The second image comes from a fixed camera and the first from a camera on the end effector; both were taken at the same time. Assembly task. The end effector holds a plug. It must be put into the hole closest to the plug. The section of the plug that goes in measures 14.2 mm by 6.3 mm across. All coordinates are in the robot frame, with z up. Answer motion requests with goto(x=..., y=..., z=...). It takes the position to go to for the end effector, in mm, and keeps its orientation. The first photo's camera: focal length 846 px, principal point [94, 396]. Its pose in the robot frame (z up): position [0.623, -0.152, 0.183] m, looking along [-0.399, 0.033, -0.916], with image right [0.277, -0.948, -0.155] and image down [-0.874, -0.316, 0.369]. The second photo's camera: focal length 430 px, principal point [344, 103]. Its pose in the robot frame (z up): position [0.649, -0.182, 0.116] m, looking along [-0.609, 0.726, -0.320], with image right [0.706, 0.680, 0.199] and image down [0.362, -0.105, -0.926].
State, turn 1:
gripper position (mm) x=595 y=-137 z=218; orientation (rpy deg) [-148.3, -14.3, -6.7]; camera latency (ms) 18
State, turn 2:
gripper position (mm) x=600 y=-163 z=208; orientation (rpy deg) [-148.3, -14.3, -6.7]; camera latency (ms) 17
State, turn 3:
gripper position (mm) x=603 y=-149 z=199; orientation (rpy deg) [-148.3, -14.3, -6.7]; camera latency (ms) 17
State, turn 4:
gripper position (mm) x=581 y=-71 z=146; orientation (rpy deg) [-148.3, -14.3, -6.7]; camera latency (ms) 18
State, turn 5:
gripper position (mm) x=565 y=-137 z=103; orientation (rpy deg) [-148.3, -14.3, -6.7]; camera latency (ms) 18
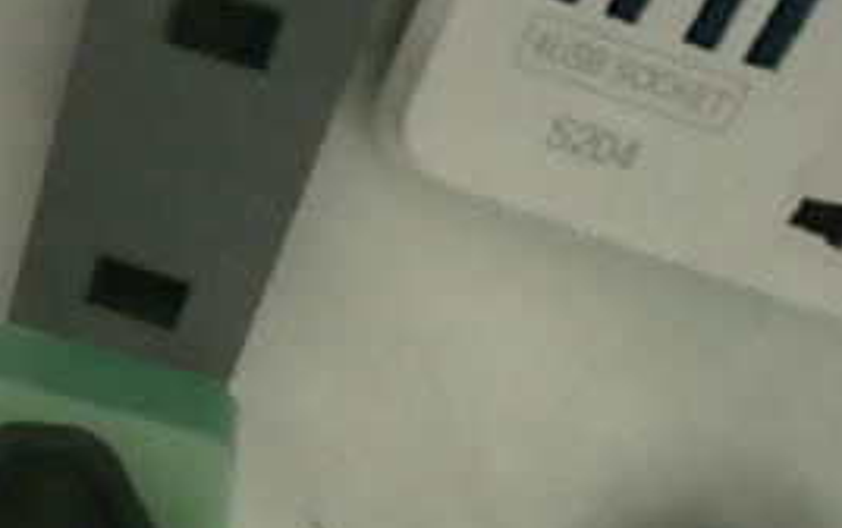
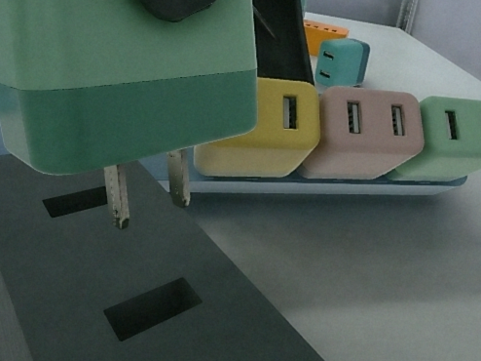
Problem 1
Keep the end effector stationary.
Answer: goto(x=565, y=-137, z=103)
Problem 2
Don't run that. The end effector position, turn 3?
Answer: x=603 y=-149 z=199
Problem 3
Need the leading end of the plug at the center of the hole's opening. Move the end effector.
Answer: goto(x=571, y=-138, z=85)
